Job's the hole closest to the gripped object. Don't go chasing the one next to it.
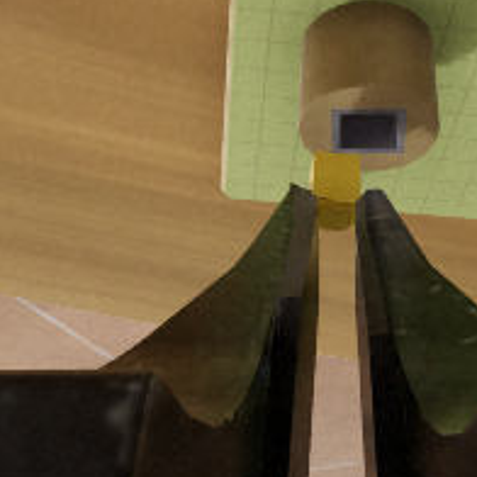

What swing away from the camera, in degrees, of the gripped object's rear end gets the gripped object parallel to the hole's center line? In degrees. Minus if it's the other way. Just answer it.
1
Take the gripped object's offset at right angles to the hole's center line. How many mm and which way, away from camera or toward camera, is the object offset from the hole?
2.0 mm away from the camera.
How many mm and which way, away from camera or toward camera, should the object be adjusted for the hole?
2.0 mm toward the camera.
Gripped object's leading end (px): (333, 166)
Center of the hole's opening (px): (368, 131)
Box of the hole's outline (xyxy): [339, 113, 399, 149]
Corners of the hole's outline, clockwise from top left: (339, 113), (399, 113), (396, 149), (339, 149)
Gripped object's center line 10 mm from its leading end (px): (333, 215)
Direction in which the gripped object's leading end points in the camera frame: [0.02, -0.76, 0.65]
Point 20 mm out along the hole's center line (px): (370, 230)
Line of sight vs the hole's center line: 53°
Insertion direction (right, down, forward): [0.03, -0.77, 0.63]
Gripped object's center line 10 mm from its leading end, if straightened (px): (333, 215)
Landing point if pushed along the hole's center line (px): (334, 138)
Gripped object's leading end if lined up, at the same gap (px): (369, 159)
